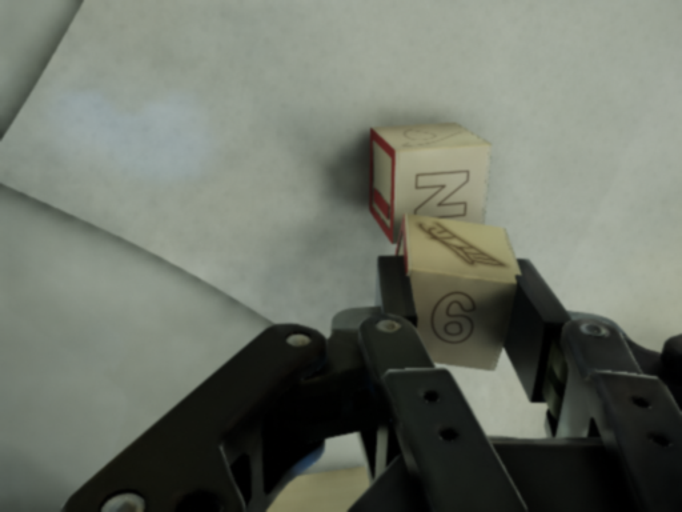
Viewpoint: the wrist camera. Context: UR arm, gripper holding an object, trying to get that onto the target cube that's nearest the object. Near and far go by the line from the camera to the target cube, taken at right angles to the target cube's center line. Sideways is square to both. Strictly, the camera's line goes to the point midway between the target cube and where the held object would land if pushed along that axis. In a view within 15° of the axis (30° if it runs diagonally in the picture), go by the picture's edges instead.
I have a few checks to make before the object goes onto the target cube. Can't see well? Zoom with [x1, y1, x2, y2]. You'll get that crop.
[330, 110, 620, 400]
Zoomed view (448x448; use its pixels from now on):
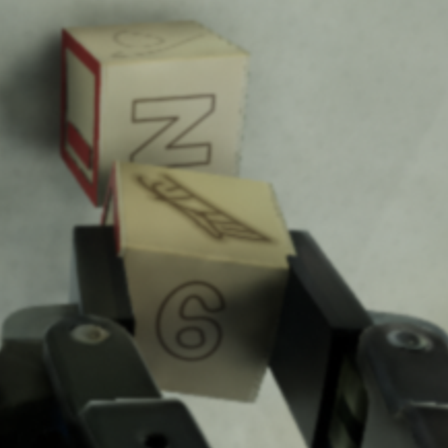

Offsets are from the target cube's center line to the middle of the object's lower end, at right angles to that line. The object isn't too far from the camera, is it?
Yes, it is.

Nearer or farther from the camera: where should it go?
nearer

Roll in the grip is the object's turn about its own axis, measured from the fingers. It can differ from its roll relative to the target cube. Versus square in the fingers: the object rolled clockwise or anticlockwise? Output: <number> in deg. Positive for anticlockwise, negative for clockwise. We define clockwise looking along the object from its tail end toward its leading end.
-6

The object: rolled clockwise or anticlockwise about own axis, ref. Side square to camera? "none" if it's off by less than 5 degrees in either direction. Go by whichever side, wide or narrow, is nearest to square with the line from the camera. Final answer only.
Clockwise

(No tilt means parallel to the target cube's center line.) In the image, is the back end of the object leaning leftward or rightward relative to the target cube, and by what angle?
Leftward, 15°

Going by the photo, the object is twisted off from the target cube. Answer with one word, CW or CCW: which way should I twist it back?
CCW

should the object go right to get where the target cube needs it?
yes

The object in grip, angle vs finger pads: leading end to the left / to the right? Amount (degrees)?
3 degrees right

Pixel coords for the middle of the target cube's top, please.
(172, 132)

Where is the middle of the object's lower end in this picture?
(174, 235)

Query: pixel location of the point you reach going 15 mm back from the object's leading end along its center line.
(182, 279)

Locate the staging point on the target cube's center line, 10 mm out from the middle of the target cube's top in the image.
(191, 150)

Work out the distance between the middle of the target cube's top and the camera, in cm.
18.6 cm

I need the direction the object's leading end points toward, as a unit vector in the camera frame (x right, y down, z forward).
[0.05, -0.53, 0.85]
